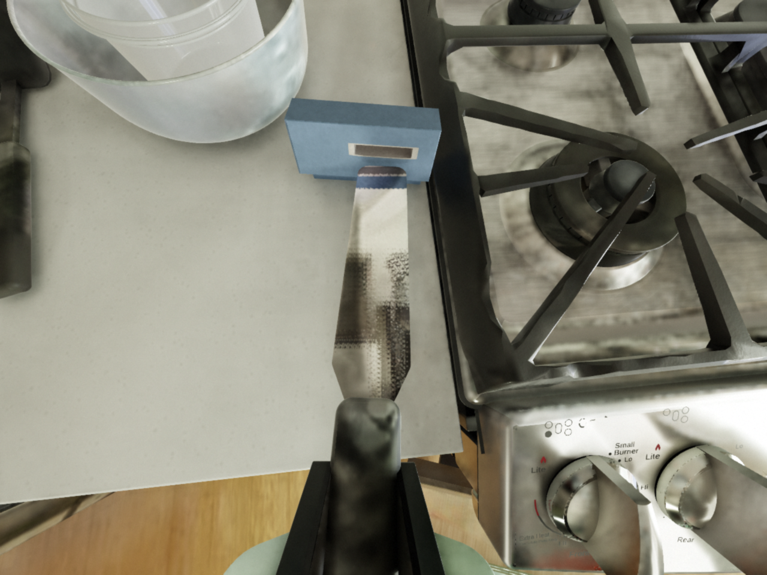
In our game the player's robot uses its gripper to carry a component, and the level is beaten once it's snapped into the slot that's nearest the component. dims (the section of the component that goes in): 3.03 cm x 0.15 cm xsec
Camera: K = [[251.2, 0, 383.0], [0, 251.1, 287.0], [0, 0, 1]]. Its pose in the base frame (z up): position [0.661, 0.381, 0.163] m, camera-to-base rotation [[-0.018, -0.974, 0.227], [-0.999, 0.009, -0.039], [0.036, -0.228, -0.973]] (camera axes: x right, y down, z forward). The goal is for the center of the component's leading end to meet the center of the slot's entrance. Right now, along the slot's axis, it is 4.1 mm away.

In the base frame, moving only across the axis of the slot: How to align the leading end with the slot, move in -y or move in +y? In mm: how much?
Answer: -y, 0.1 mm

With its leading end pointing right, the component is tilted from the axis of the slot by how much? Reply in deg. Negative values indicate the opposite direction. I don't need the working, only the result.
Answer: 0.5

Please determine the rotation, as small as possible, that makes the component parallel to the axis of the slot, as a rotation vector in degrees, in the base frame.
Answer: [0, 1, 0]

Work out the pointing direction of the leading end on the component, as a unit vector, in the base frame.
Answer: [0.97, -0.06, -0.23]

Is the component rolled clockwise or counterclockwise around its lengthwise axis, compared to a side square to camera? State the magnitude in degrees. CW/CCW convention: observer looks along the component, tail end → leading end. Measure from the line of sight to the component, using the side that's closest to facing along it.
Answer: Counterclockwise, 1.9°

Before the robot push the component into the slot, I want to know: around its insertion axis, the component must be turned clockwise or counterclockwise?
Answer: Clockwise

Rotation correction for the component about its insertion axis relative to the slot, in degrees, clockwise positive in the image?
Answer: +2.0

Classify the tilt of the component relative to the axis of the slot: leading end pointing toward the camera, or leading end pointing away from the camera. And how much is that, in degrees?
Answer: Toward, 0.9°

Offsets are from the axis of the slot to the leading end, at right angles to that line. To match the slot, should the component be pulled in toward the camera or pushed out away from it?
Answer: Pulled in
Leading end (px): [382, 166]
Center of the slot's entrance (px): [383, 151]
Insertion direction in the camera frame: [0.03, -0.88, 0.47]
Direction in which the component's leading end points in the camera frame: [0.04, -0.89, 0.45]
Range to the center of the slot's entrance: 17.6 cm
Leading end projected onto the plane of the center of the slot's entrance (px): [382, 162]
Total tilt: 1.0°
